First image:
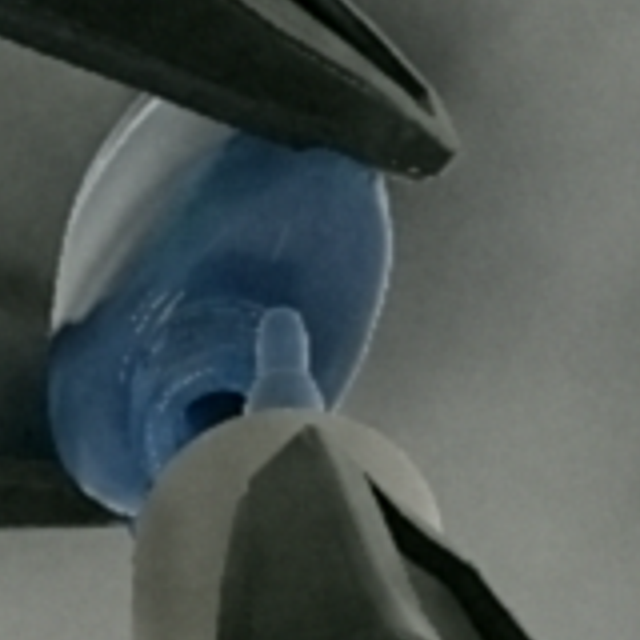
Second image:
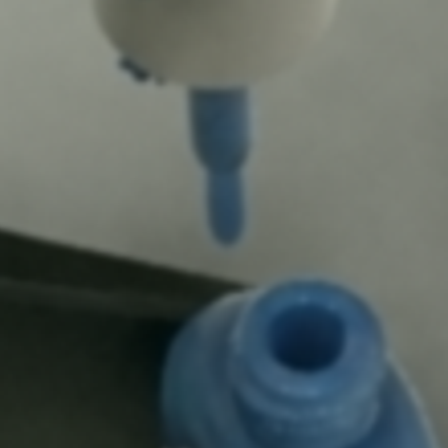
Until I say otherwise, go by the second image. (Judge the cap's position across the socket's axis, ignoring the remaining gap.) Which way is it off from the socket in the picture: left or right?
Left
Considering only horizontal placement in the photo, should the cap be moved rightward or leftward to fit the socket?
It should be moved rightward.
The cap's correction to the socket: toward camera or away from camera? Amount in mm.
Toward camera, 8 mm.
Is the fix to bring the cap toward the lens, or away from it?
Toward the lens, 8 mm.
